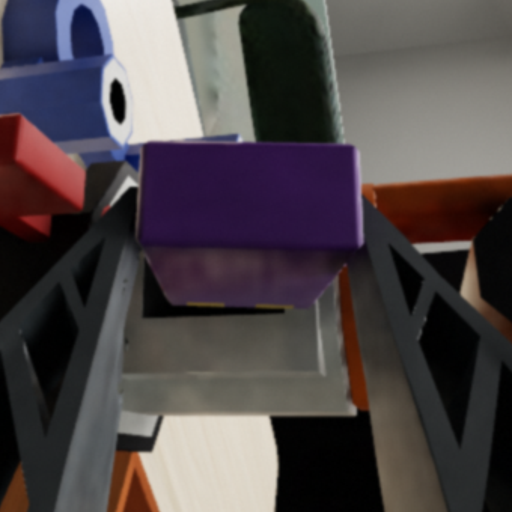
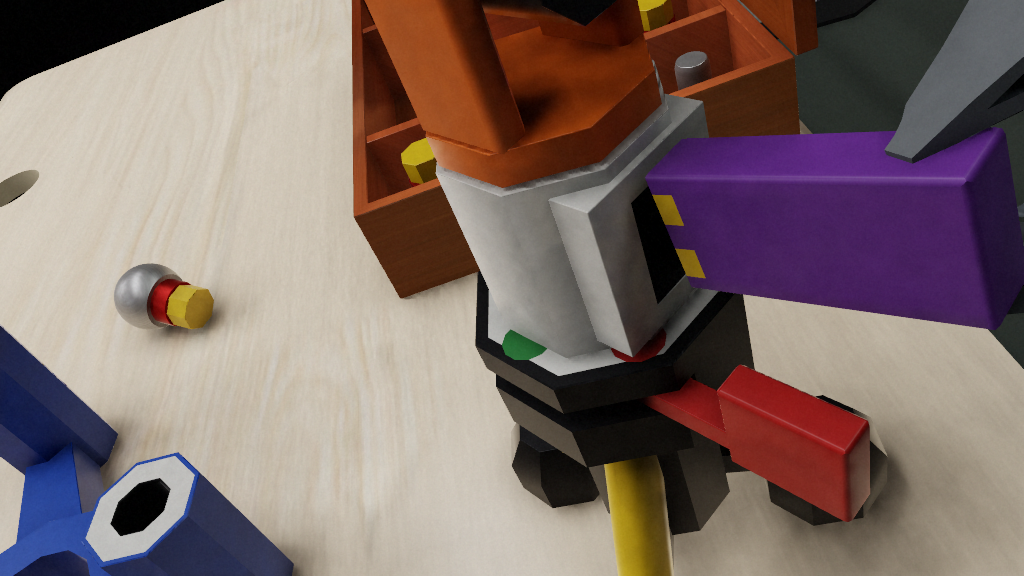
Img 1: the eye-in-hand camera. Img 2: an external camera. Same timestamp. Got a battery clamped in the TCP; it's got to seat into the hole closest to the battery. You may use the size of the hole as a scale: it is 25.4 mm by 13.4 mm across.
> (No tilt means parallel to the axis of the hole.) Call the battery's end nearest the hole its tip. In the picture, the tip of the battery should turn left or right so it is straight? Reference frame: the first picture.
right
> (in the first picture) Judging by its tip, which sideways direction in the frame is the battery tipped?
Left
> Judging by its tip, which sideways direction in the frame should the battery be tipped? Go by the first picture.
Right
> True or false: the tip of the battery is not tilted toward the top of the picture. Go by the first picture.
False
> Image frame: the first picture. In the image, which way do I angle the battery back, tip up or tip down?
Tip down
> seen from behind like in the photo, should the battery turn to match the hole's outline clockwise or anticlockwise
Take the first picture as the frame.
anticlockwise
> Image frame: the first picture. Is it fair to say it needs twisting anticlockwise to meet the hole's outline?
Yes
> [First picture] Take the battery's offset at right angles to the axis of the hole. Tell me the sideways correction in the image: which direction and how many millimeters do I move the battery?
Left, 6.1 mm
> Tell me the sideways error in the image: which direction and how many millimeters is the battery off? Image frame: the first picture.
Right, 6.1 mm
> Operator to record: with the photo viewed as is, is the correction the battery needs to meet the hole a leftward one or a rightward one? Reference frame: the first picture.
Leftward
